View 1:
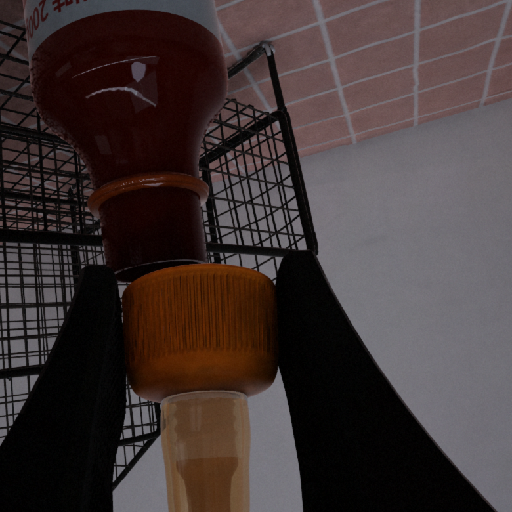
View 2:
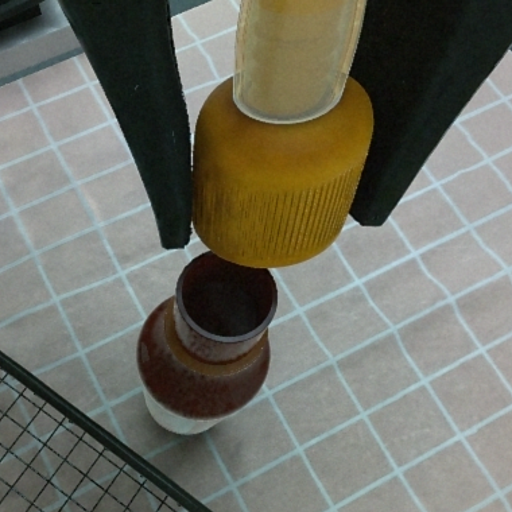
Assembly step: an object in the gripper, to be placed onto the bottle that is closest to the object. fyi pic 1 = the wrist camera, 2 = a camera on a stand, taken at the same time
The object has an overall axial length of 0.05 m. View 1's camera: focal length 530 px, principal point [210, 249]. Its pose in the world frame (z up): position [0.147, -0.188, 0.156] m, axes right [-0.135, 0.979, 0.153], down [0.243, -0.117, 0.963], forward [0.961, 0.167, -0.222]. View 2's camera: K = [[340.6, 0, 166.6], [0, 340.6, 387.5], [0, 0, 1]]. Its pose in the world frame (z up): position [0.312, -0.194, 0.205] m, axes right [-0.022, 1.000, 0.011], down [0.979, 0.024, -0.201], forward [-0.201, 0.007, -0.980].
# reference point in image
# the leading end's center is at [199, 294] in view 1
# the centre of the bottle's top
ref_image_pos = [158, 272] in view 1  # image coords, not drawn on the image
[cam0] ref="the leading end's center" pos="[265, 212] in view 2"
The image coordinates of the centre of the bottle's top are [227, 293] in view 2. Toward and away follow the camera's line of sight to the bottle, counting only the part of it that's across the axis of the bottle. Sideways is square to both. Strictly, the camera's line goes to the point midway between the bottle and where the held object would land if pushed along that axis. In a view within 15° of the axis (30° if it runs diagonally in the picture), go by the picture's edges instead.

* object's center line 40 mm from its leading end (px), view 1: [211, 502]
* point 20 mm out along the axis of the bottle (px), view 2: [248, 240]
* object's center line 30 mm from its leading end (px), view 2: [300, 23]
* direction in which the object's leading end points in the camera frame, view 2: [0.10, 0.40, 0.91]
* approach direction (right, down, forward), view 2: [-0.01, 0.20, 0.98]
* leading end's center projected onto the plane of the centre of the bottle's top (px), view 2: [254, 237]
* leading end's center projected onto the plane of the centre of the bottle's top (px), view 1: [193, 254]
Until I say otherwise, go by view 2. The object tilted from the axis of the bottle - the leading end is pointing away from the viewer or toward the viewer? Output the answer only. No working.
toward
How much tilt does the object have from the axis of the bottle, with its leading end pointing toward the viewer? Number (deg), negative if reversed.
+9
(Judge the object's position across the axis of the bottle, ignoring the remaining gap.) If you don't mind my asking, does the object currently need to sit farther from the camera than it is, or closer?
closer
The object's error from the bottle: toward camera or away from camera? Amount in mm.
Away from camera, 16.5 mm.
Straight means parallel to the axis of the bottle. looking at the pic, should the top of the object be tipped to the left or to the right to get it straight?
right
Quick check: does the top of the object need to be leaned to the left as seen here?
No.
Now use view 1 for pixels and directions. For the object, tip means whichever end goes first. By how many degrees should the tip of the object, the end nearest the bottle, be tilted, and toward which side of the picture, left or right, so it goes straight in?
5° to the left
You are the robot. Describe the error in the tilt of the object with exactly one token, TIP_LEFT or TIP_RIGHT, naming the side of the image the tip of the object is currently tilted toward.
TIP_RIGHT
